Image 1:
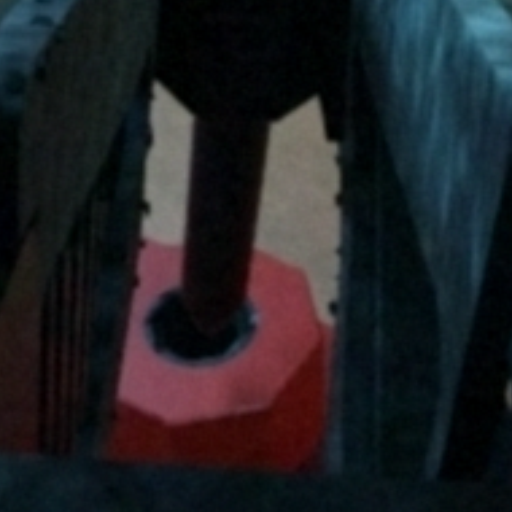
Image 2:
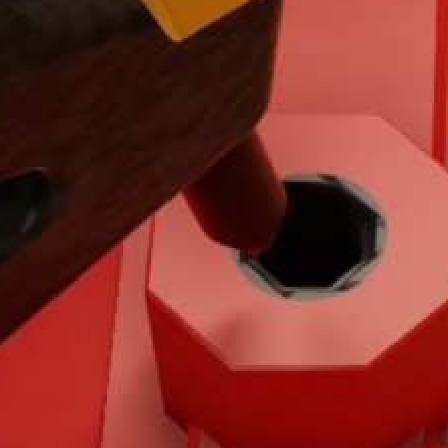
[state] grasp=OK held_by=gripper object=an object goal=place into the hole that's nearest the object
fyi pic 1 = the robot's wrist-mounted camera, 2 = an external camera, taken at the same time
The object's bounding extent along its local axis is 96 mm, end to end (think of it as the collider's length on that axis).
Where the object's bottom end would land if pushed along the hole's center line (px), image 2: (261, 279)
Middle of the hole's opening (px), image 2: (309, 235)
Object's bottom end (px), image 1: (210, 323)
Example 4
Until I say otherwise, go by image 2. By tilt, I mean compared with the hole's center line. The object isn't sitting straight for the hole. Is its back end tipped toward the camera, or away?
Toward
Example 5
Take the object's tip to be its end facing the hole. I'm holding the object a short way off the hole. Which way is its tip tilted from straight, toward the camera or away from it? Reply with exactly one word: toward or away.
away
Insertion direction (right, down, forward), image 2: [-0.12, 0.61, 0.79]
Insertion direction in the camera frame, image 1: [0.00, 0.80, 0.60]
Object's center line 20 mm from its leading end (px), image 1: (223, 200)
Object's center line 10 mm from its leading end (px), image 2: (229, 182)
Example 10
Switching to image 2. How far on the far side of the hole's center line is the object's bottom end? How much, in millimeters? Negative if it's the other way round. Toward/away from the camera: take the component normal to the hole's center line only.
-3.3
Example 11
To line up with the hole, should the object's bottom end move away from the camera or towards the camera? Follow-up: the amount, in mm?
3.3 mm away
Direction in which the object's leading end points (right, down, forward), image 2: [-0.02, 0.42, 0.91]
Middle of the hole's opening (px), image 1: (200, 322)
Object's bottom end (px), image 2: (257, 238)
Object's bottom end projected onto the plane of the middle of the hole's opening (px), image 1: (213, 360)
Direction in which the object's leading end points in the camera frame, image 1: [-0.13, 0.66, 0.74]
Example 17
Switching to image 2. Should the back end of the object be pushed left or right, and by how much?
Right, 8°
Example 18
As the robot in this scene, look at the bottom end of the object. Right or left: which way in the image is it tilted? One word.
right
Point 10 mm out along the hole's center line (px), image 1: (194, 248)
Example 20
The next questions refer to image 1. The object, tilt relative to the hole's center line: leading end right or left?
Left
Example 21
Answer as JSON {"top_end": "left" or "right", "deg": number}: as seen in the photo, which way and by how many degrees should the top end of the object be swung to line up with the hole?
{"top_end": "left", "deg": 5}
